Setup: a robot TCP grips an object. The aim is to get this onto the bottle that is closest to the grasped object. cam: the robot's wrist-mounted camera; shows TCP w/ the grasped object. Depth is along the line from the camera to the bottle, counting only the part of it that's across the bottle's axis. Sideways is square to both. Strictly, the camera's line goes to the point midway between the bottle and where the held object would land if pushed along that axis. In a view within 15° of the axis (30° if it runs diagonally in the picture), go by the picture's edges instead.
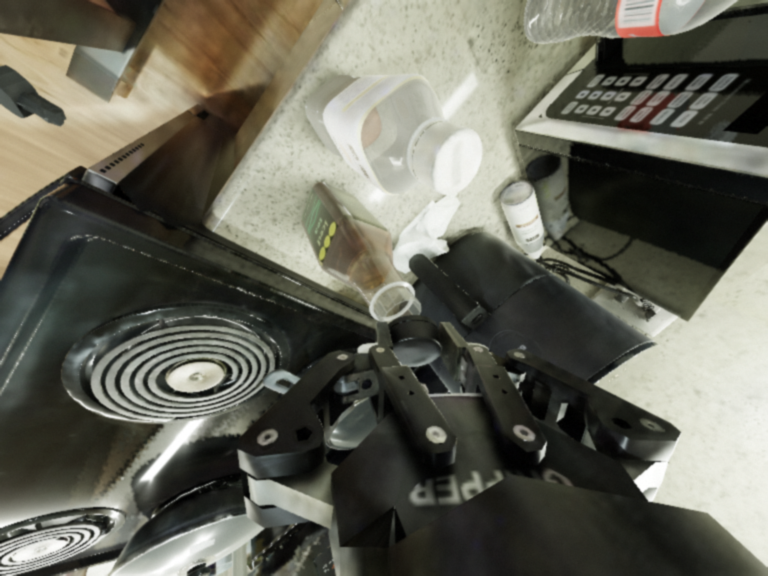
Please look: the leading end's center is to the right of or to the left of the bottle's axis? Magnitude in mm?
left, 1 mm
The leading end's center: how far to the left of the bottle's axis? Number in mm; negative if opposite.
1
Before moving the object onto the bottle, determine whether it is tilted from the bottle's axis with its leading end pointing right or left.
right
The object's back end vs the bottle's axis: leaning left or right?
left
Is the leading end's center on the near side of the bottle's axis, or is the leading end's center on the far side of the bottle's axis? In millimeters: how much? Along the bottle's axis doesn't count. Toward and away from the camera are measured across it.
far side, 2 mm
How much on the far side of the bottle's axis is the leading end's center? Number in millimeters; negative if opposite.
2
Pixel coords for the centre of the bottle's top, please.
[402, 316]
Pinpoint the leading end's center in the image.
[410, 331]
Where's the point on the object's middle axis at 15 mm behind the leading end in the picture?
[413, 349]
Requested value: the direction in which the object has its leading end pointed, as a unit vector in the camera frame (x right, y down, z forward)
[-0.05, -0.70, 0.71]
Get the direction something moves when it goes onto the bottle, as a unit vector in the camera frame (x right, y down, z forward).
[-0.41, -0.59, 0.69]
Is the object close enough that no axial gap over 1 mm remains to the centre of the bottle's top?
no
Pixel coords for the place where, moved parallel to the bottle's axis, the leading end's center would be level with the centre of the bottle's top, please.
[401, 318]
